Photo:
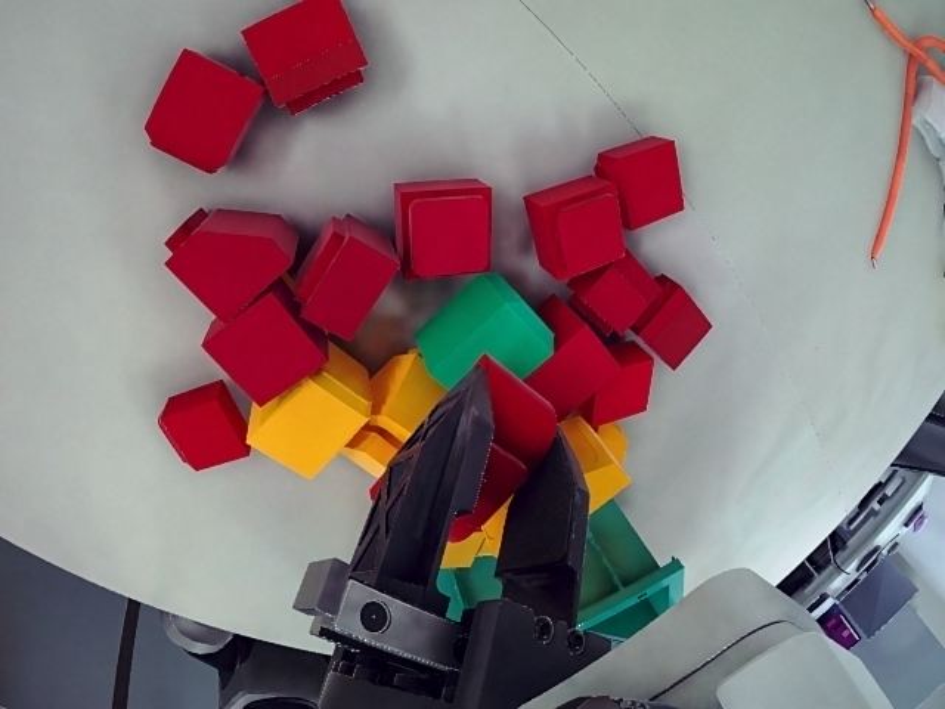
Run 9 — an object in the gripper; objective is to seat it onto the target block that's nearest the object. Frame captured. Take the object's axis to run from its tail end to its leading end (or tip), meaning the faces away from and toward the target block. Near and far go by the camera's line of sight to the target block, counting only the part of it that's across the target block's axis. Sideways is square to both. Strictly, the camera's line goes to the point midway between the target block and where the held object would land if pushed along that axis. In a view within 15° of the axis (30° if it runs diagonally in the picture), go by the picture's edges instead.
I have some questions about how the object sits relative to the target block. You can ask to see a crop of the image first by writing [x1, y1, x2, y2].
[270, 290, 590, 610]
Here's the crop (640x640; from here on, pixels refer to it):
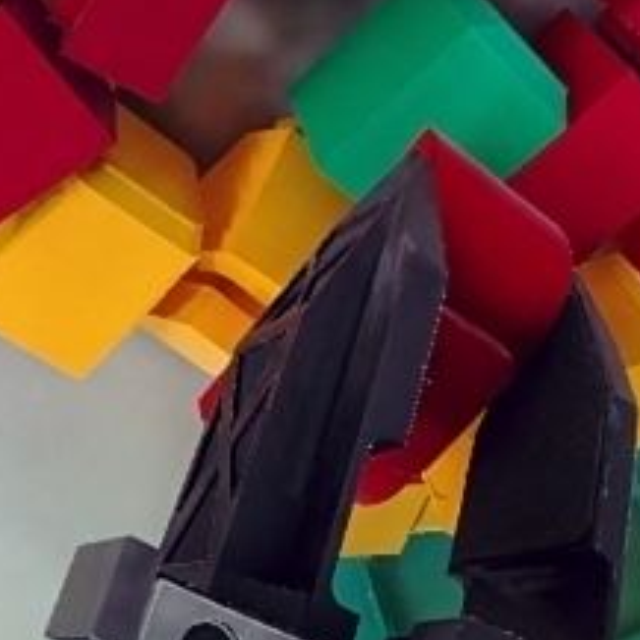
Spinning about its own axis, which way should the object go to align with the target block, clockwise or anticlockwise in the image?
It should go clockwise.
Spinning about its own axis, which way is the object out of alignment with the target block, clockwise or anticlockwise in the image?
It's out anticlockwise.
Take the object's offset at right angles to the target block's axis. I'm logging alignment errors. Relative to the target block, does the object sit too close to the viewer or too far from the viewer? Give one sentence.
It sits too far from the viewer.
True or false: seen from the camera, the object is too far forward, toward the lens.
False
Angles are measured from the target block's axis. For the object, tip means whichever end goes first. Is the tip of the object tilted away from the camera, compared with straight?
Yes
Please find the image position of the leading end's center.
[377, 316]
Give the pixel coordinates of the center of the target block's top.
[448, 143]
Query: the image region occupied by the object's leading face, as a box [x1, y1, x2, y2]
[197, 124, 559, 475]
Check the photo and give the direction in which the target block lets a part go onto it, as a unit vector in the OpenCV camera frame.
[-0.27, -0.49, 0.82]
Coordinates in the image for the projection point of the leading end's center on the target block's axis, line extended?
[490, 211]
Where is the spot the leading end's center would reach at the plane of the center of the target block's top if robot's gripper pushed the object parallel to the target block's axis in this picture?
[348, 241]
